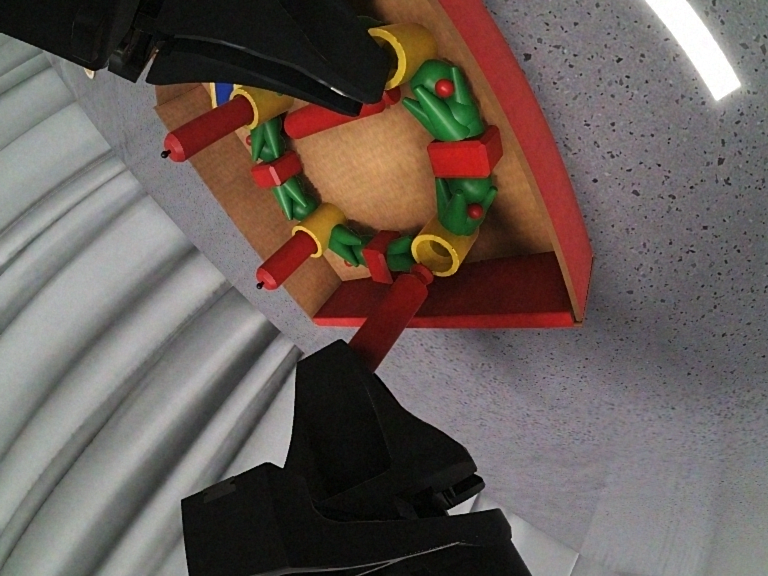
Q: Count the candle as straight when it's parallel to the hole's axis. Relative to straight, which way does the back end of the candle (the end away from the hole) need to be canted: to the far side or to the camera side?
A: Camera side
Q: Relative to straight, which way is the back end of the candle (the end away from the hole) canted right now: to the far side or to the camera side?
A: Far side
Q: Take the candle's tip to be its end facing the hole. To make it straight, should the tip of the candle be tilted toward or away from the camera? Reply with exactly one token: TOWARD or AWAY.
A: AWAY
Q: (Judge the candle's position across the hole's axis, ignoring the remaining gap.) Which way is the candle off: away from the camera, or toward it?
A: away
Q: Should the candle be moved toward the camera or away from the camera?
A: toward the camera
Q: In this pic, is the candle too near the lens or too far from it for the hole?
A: Too far
